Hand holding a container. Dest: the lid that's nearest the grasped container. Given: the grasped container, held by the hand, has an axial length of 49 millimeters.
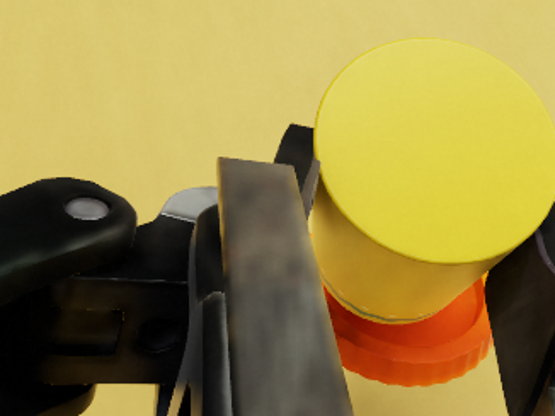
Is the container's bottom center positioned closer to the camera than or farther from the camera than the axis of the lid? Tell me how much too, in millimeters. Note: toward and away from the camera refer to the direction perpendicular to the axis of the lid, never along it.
closer, 6 mm

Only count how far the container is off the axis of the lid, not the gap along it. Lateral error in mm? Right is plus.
-4 mm

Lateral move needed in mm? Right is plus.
4 mm

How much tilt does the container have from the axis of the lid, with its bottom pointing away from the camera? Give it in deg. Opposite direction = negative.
25

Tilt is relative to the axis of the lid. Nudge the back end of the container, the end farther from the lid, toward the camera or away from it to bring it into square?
Away from it
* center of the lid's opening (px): [402, 275]
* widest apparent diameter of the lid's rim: 170 px
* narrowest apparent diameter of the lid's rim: 123 px
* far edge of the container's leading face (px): [415, 177]
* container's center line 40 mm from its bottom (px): [429, 164]
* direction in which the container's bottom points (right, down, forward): [-0.18, 0.50, 0.85]
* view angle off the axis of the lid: 45°
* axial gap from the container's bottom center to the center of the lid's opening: 14 mm
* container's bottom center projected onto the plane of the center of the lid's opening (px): [378, 289]
